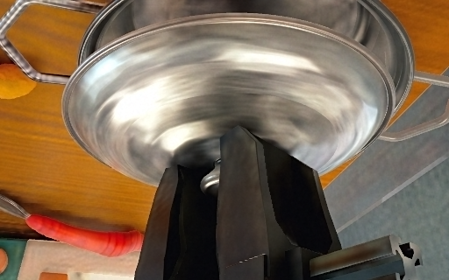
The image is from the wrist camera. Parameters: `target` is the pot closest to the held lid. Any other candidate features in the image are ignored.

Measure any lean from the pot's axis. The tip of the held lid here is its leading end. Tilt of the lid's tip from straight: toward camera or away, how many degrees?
Toward, 3°

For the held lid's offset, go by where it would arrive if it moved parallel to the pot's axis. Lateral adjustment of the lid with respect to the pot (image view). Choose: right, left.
Right

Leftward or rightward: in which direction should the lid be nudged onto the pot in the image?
Rightward

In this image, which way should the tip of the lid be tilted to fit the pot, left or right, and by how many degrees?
Right, 3 degrees

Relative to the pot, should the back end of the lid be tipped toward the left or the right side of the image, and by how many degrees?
Toward the left side, 3 degrees
